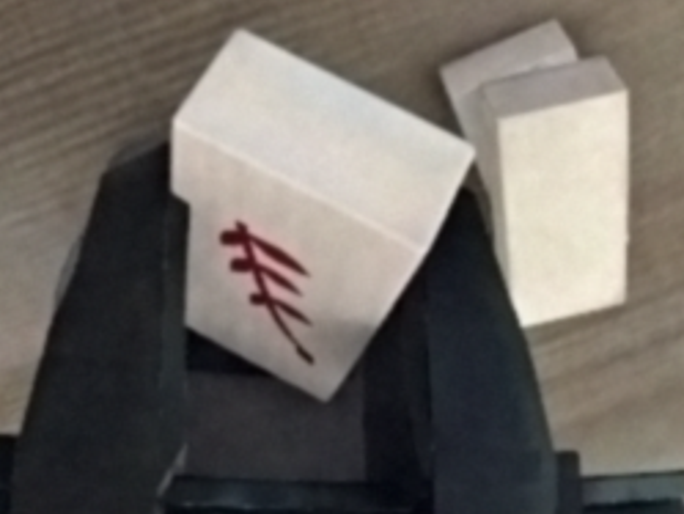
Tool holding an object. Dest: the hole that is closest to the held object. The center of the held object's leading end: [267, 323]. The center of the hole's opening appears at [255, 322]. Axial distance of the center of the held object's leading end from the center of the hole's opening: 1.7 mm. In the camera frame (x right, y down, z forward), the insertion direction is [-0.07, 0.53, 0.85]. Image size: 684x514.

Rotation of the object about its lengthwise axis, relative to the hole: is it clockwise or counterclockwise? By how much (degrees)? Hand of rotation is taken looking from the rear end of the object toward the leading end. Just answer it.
clockwise, 27°
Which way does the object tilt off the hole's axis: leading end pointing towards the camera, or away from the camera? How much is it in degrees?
away, 1°
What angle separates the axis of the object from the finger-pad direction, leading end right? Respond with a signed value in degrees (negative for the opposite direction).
0
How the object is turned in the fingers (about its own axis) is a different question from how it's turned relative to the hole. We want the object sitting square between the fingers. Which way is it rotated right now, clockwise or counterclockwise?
Right now it's rotated clockwise, by 27°.
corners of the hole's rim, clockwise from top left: [158, 263], [354, 276], [355, 380], [149, 368]
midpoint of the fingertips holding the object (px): [286, 202]
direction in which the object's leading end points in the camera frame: [-0.06, 0.52, 0.85]
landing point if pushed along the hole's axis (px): [266, 327]
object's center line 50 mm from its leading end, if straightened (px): [316, 175]
